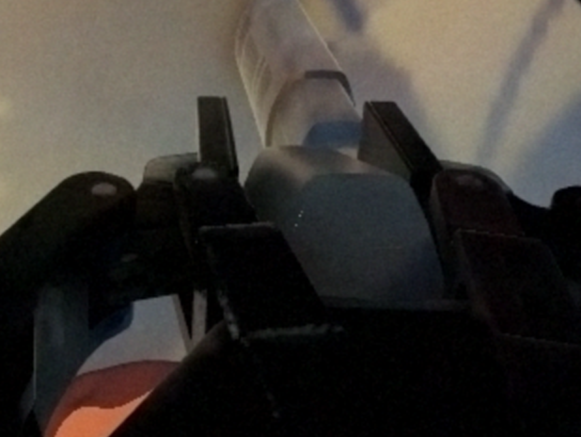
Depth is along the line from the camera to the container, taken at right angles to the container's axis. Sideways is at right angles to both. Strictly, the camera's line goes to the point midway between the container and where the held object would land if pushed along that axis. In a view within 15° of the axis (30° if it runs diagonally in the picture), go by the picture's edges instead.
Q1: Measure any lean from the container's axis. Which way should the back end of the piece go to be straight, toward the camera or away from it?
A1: Away from the camera, by 26°.
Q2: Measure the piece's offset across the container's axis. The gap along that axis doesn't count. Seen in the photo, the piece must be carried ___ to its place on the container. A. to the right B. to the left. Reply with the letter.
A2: A
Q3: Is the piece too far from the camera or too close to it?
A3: Too close to the camera, by 19.3 mm.
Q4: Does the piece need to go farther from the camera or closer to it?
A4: Farther from the camera, by 19.3 mm.
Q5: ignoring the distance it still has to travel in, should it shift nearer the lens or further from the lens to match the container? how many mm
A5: further from the lens, 19.3 mm
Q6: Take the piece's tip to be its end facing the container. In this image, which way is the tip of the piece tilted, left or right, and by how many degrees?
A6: Left, 10 degrees
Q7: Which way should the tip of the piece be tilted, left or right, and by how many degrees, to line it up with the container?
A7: Right, 10 degrees
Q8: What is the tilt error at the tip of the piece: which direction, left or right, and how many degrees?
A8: Left, 10°
